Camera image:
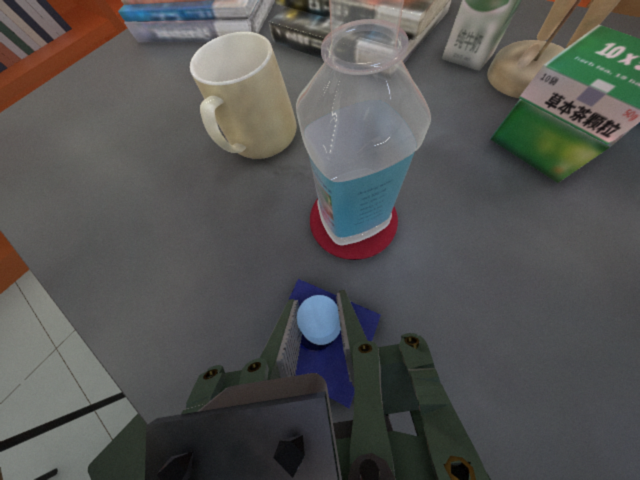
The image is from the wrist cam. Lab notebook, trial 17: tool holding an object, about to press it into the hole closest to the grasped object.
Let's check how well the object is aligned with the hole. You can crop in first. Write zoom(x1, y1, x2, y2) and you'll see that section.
zoom(280, 260, 400, 380)
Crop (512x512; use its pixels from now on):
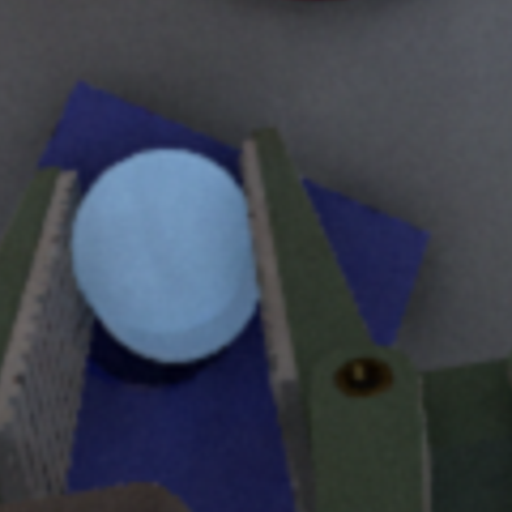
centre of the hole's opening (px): (146, 282)
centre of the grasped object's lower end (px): (176, 267)
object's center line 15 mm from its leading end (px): (164, 242)
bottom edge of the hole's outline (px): (145, 392)
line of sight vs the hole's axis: 8°
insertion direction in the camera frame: [0.11, 0.37, 0.92]
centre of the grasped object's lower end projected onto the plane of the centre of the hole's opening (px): (180, 268)
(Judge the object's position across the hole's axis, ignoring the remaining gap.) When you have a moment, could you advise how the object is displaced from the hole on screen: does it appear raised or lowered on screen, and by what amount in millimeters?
Raised, 2 mm
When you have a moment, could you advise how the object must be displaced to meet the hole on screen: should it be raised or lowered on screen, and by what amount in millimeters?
Lowered, 2 mm
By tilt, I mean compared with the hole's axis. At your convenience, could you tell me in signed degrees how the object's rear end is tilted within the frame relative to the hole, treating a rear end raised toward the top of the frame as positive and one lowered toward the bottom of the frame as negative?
+14°
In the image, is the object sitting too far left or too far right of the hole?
Right
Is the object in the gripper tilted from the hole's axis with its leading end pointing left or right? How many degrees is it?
right, 2°
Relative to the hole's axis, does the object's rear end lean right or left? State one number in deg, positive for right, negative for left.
-2
